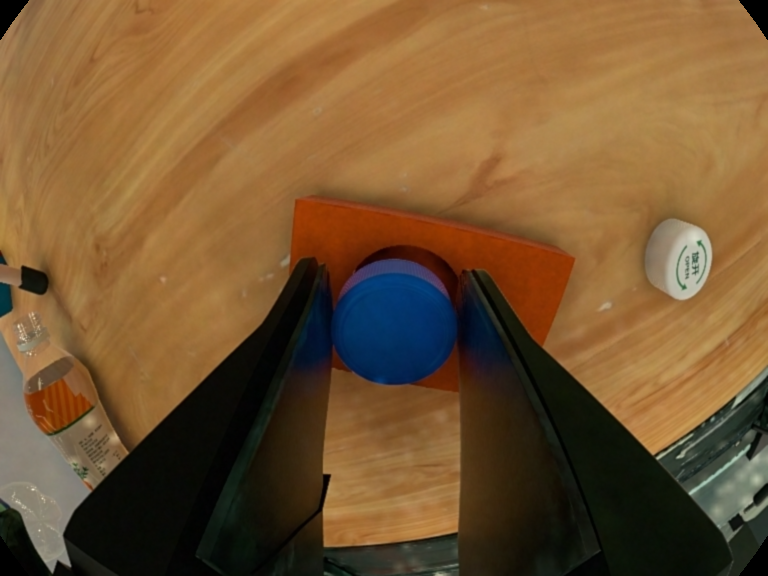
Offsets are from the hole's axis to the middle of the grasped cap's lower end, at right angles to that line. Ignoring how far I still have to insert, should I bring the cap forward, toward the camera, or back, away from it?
I should bring it back.

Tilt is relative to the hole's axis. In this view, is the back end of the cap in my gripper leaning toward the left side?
No

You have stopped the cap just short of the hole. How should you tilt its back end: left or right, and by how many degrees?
Left, 5°

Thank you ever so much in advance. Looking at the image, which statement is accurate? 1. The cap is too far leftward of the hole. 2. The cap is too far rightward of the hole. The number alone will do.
1
